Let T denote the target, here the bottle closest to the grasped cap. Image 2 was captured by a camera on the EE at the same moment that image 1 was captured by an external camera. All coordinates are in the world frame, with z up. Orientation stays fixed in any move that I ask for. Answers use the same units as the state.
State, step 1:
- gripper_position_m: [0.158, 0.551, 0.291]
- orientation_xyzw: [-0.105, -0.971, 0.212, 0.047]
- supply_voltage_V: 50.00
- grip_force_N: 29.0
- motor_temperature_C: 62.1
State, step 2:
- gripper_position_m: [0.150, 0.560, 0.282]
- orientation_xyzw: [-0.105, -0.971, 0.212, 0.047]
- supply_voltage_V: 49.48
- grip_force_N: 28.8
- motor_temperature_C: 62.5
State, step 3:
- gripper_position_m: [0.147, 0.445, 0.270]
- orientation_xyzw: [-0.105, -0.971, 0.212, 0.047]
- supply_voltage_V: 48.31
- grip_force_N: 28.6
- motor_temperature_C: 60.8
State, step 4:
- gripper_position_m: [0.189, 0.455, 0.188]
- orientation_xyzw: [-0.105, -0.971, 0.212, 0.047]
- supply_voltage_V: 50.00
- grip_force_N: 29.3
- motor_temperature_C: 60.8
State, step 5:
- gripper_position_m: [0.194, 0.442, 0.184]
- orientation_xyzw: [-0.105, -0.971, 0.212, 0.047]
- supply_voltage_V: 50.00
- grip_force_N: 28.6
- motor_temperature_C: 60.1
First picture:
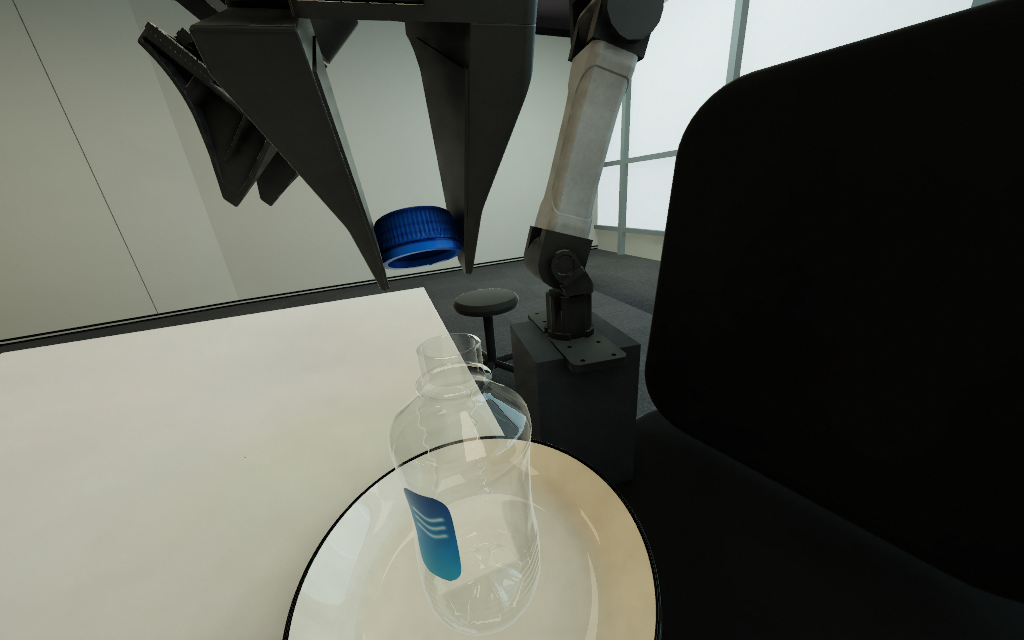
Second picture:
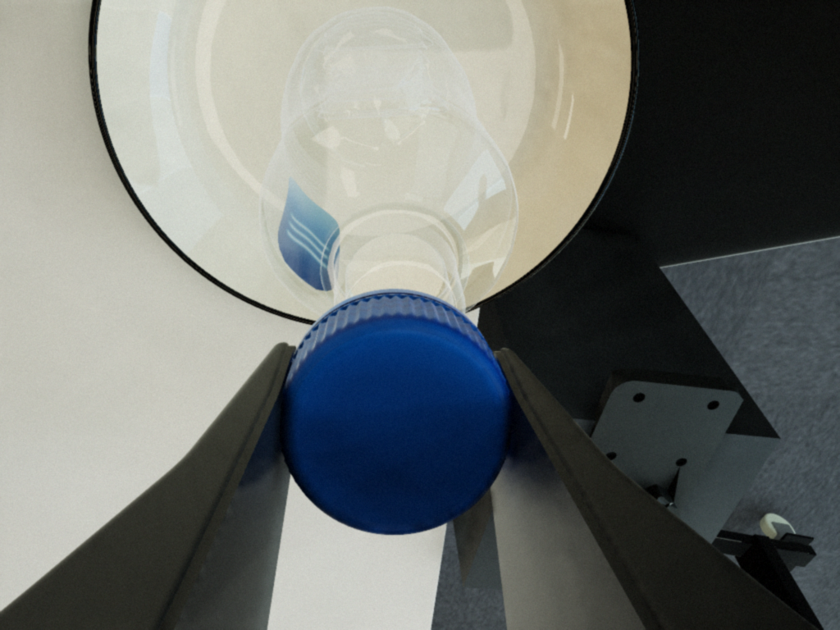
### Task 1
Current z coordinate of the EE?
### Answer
0.184 m
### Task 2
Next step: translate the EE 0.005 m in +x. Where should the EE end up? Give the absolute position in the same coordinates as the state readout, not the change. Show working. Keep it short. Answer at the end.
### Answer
Now at [0.194, 0.442, 0.184]
Move by [0.005, 0.000, 0.000]
x: 0.194 + 0.005 = 0.199
y: 0.442 + 0.000 = 0.442
z: 0.184 + 0.000 = 0.184
Answer: [0.199, 0.442, 0.184]
